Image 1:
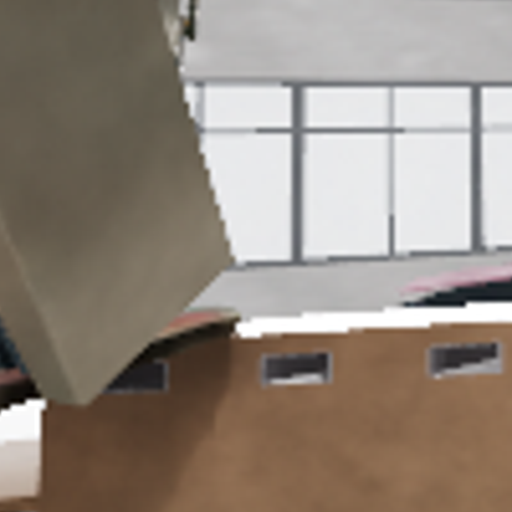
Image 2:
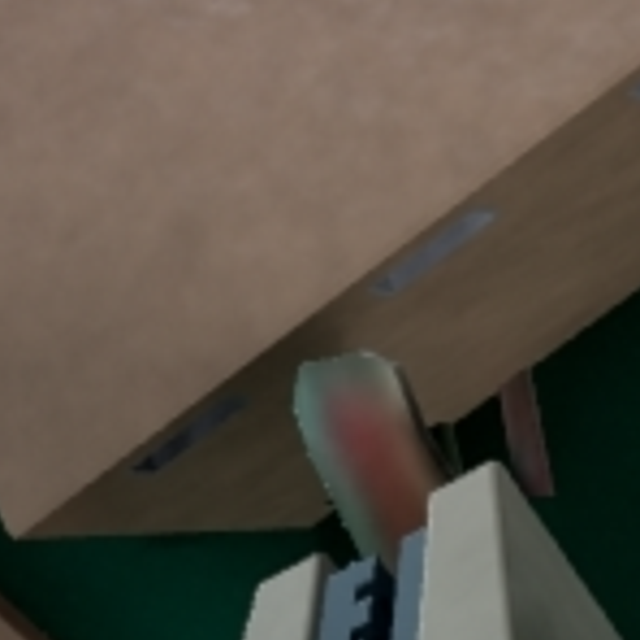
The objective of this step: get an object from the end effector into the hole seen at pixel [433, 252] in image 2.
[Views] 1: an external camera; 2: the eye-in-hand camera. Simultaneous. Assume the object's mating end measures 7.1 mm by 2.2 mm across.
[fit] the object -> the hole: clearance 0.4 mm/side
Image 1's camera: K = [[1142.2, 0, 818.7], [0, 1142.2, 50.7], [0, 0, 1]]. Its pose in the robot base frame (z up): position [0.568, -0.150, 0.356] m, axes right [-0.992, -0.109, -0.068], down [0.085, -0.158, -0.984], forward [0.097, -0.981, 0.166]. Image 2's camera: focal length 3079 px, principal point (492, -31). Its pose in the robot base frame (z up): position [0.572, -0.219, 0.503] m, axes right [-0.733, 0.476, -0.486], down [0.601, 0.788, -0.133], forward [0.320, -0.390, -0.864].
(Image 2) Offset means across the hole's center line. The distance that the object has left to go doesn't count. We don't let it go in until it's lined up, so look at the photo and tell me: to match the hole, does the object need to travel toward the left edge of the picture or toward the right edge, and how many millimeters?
Toward the right edge, 8.4 mm

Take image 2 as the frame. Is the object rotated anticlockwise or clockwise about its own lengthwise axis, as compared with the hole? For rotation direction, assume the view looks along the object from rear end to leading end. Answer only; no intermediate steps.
Clockwise

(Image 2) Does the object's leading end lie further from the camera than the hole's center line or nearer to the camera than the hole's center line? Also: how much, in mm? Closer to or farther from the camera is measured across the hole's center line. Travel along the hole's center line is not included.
3.2 mm nearer

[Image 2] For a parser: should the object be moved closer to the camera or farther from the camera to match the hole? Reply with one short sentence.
It should be moved farther from the camera.

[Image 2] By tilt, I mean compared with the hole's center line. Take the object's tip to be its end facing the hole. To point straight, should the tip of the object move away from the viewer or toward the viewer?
away

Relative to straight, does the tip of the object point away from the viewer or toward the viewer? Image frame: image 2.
toward

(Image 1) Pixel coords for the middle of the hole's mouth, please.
(296, 368)

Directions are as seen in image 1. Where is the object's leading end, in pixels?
(228, 315)

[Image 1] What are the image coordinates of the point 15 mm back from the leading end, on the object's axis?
(127, 346)

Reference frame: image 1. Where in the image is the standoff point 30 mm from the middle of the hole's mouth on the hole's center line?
(99, 407)

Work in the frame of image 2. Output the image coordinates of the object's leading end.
(322, 354)

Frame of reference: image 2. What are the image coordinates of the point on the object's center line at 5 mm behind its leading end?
(364, 430)

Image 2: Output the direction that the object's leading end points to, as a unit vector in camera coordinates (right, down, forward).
[-0.49, -0.84, 0.25]

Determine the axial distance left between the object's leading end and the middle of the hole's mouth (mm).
3.3

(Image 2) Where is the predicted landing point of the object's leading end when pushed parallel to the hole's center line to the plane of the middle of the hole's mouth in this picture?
(297, 305)

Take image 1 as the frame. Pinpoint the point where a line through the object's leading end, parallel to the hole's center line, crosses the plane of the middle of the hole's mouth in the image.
(246, 313)

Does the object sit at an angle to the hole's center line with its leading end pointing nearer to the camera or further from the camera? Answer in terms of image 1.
Nearer

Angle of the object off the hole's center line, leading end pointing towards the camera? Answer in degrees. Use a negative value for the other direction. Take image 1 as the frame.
3
